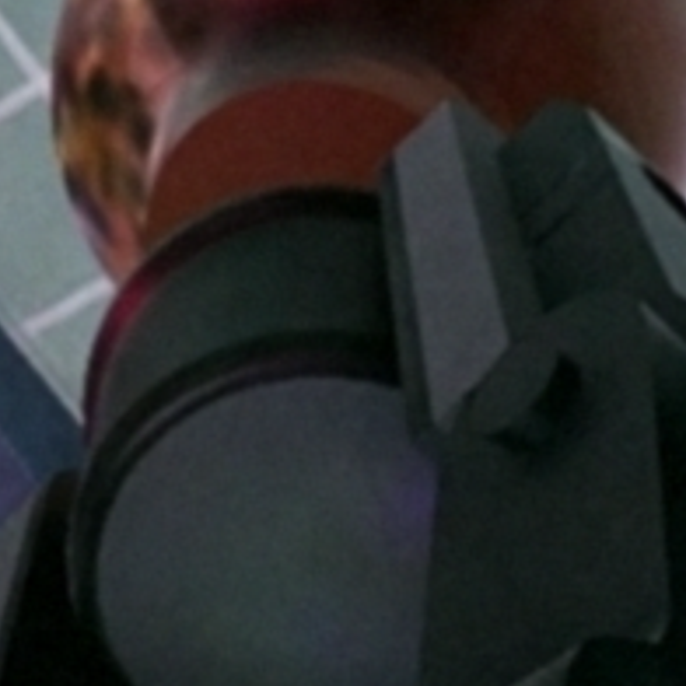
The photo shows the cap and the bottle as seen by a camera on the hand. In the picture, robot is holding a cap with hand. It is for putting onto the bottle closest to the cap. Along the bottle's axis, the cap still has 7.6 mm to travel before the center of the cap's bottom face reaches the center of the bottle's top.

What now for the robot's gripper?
Swing the cap's rear end 8 degrees to the left, pivoting on its leading end. Shift the cap 4 mm to the left and 8 mm toward the viewer. Then push it straight on.
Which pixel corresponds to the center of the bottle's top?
(317, 251)
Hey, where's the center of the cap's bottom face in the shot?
(323, 405)
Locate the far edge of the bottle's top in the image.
(268, 407)
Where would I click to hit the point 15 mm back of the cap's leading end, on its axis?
(322, 525)
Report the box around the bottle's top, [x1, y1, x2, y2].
[142, 79, 497, 415]
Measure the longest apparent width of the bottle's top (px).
359
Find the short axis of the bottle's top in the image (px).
327
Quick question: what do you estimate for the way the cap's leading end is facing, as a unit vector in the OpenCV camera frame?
[0.01, -0.24, 0.97]
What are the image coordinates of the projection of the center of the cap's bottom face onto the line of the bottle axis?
(302, 293)
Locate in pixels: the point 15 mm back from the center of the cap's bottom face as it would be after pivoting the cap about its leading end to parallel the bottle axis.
(291, 519)
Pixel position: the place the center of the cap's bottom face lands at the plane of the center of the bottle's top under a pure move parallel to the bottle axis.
(336, 356)
